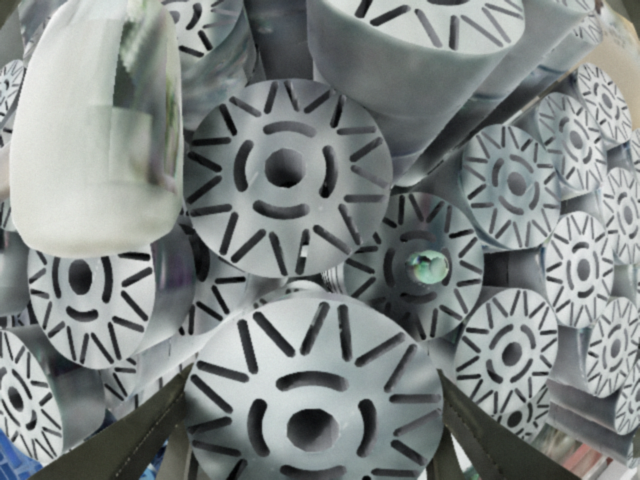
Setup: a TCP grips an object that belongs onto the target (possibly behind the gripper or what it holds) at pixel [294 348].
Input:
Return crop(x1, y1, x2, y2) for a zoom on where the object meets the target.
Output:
crop(170, 140, 510, 480)
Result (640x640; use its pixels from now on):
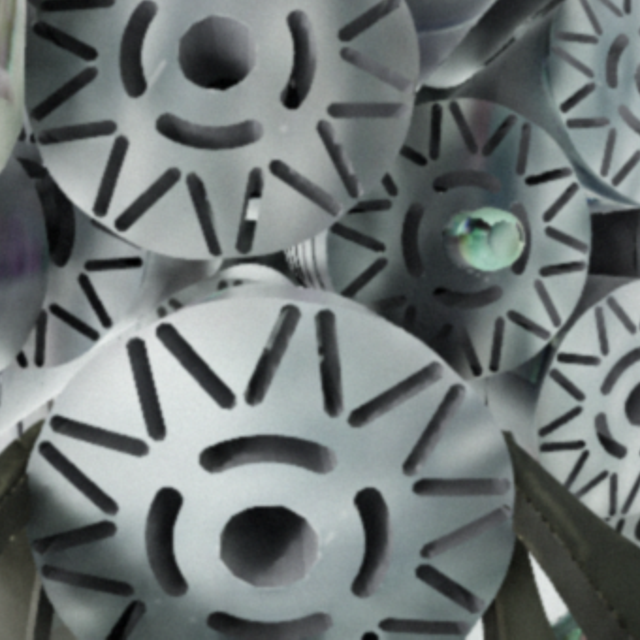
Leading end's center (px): (272, 458)
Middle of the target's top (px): (234, 392)
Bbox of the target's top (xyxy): [122, 276, 350, 497]
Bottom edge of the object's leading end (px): (273, 603)
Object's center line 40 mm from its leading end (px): (268, 546)
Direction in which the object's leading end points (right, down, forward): [0.00, 0.11, 0.99]
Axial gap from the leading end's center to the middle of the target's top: 66.3 mm
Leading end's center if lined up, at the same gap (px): (215, 469)
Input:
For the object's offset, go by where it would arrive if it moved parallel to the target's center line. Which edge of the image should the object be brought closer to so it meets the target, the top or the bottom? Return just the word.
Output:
bottom
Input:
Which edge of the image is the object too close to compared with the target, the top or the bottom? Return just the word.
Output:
top
